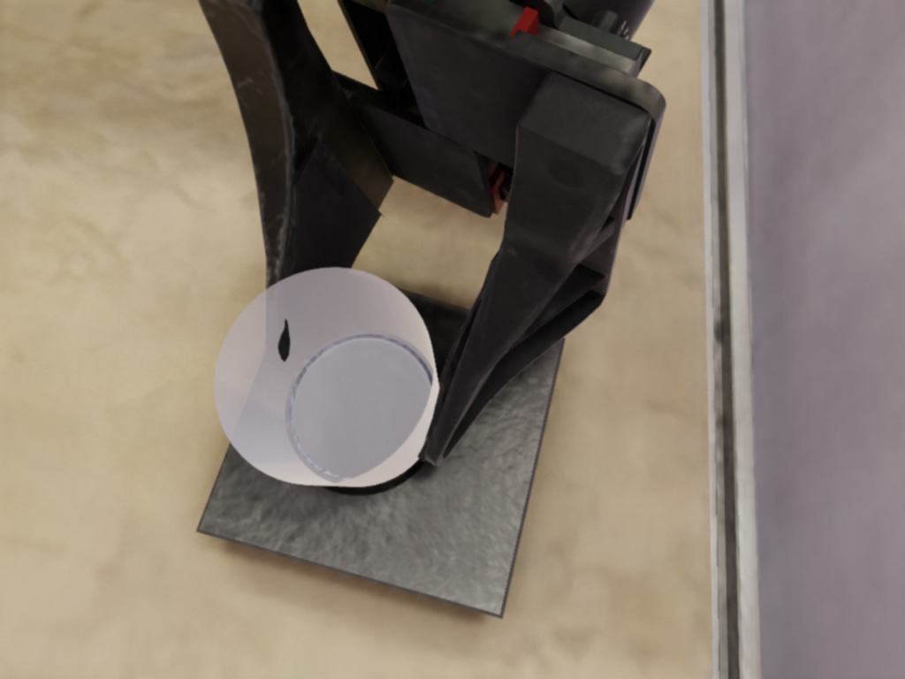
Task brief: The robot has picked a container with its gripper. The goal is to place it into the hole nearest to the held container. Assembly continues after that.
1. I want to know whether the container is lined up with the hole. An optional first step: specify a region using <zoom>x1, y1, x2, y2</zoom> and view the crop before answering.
<zoom>180, 300, 480, 600</zoom>
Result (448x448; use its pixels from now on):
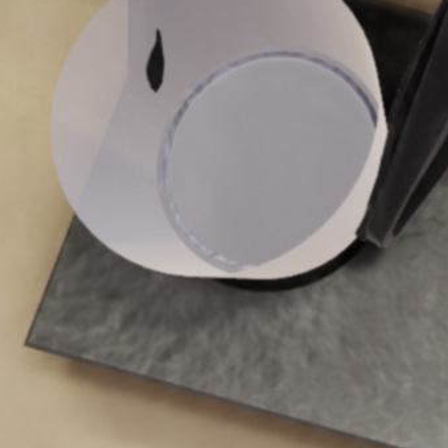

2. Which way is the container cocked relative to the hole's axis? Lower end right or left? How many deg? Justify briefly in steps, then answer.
Lower end at (273, 159)
30 mm back along its center line: (236, 126)
If it were straight, that would be at (272, 127)
The difference has a component of 36.3 px left
At about 5.16 px/mm, that's 36.3 / 5.16 = 7.0 mm
Its rear end leans asin(7.0 / 30) = 13° that way, so its lower end points right
Answer: Right, 13 degrees

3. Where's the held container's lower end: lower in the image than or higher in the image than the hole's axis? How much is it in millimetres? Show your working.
Lower end at (273, 159), hole at (270, 169)
Gap along the axis ≈ 10.1 mm
Pushed straight in, it lands at (273, 168)
Its miss has a component of 1.9 px up in the image
Scale that way ≈ 4.2 px/mm
Offset = 1.9 / 4.2 = 0.5 mm
Answer: Higher, 0.5 mm
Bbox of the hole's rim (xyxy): [149, 57, 389, 291]
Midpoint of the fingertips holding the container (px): (242, 165)
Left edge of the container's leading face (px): (159, 162)
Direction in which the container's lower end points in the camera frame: [0.11, 0.31, 0.94]
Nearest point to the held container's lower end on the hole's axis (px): (270, 161)
